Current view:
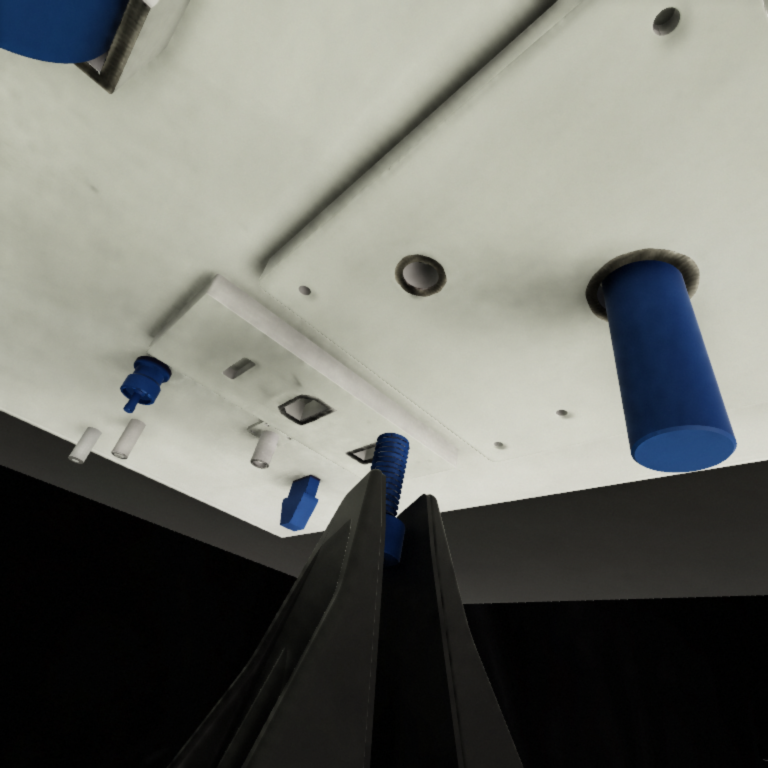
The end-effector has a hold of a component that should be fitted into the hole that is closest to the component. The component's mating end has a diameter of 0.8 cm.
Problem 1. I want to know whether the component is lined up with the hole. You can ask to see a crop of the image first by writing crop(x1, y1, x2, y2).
crop(270, 210, 590, 530)
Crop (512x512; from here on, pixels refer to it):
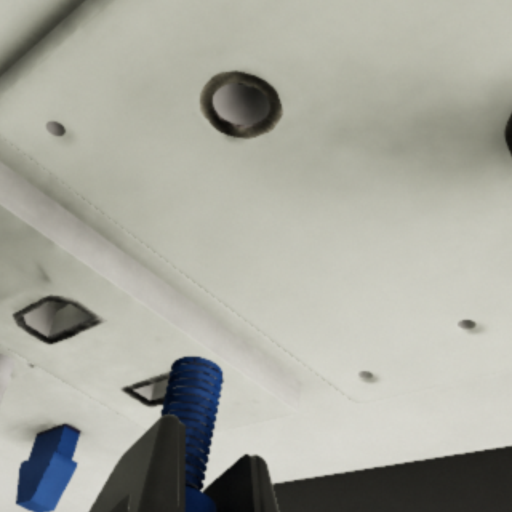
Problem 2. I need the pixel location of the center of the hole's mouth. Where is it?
(240, 106)
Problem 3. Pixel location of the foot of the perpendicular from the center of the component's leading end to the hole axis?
(199, 285)
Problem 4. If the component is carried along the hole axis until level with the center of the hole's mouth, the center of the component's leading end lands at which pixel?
(233, 203)
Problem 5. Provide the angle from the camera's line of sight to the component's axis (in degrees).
60.9
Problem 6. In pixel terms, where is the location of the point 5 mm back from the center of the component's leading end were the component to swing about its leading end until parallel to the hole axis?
(191, 399)
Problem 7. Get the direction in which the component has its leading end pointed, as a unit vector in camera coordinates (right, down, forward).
[0.19, -0.79, 0.58]
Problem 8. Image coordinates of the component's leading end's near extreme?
(201, 357)
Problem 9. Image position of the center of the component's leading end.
(197, 370)
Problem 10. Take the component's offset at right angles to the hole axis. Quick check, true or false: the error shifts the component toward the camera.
False
